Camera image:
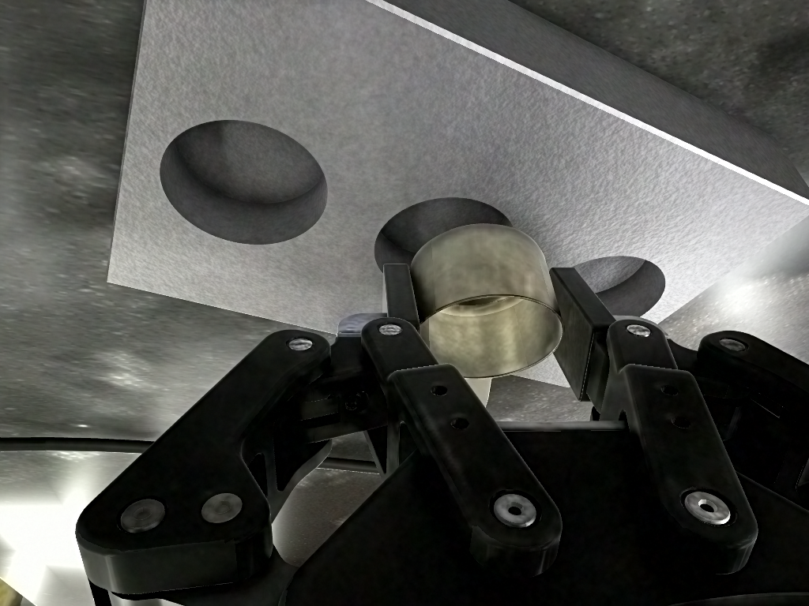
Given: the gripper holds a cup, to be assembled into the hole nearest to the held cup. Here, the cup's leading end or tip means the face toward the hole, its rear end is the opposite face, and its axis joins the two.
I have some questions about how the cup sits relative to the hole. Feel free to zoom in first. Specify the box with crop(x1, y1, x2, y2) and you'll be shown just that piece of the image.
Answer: crop(330, 90, 680, 440)
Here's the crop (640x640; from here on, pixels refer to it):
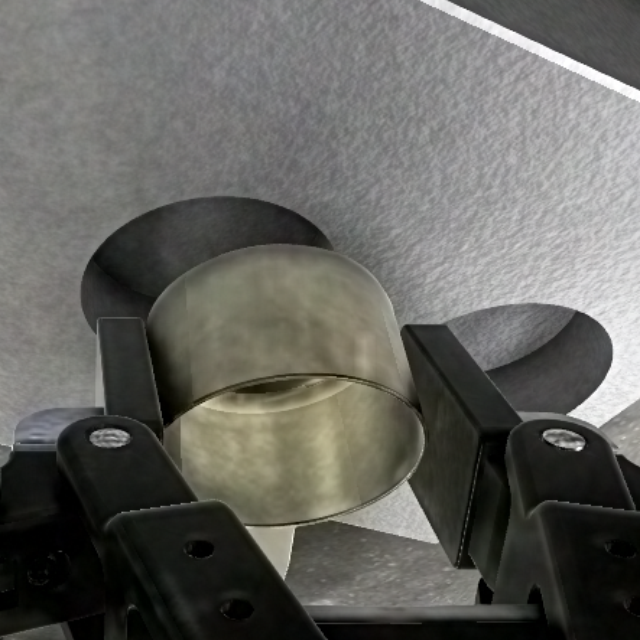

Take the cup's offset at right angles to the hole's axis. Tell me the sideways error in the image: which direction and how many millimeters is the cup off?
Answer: Right, 8 mm

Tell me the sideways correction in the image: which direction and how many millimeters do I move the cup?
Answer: Left, 8 mm

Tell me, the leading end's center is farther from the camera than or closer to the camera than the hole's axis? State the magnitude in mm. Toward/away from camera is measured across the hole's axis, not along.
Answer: 4 mm farther

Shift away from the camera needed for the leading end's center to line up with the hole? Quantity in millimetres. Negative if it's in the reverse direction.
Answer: -4

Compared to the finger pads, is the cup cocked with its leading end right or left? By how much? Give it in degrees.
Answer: 0.8° left

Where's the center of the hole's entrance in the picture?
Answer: (210, 293)

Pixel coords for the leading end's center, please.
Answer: (263, 316)

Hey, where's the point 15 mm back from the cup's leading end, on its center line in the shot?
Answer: (275, 391)

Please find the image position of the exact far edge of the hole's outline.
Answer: (222, 371)

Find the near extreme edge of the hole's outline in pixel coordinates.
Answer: (194, 198)

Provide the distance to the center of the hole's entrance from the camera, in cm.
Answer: 17.5 cm

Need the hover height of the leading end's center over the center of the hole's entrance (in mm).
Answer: 3

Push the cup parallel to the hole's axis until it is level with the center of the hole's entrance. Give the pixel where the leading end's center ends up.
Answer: (261, 301)
